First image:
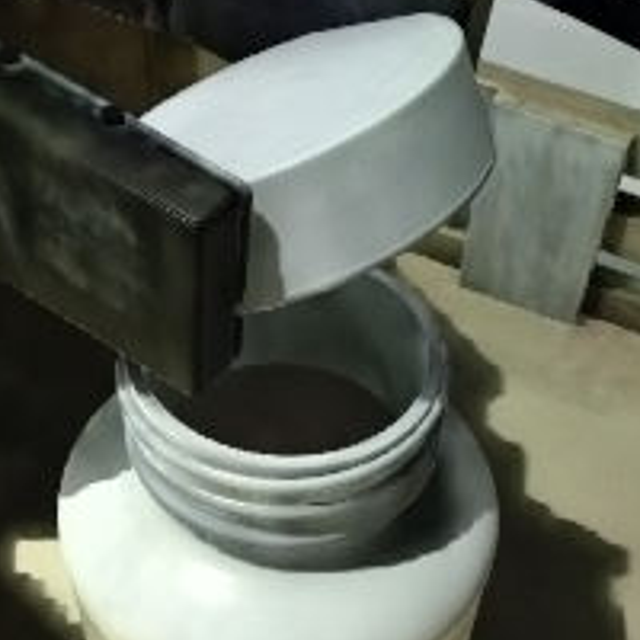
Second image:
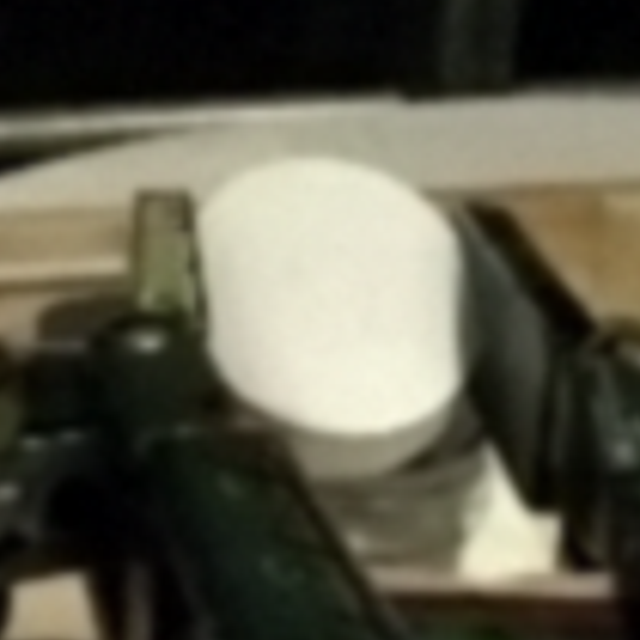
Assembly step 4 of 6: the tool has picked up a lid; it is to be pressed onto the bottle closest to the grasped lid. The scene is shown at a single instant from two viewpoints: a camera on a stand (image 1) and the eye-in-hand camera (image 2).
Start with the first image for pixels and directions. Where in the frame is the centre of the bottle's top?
[288, 347]

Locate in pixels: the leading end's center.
[311, 212]

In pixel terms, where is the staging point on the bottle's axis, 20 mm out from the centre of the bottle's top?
[292, 188]

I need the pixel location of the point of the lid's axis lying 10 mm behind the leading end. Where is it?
[274, 118]

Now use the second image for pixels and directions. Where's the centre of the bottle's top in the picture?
[365, 385]

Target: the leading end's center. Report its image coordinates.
[316, 327]

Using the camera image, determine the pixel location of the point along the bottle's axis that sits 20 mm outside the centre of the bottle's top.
[377, 259]

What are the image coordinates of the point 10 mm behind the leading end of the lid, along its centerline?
[327, 289]

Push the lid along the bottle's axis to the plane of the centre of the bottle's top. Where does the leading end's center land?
[310, 397]

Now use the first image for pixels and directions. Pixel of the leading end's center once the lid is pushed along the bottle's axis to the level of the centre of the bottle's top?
[307, 295]

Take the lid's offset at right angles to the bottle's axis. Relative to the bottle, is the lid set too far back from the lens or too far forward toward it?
Too far back from the lens, 8 mm.

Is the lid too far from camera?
Yes

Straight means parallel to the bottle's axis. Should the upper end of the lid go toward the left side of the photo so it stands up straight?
No

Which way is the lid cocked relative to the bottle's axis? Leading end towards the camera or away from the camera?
Towards

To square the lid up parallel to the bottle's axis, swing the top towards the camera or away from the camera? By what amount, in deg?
Towards, 15°

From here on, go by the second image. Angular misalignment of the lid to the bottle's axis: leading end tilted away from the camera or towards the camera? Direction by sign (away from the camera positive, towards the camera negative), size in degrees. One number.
27

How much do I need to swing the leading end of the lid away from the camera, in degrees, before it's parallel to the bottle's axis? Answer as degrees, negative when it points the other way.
-27
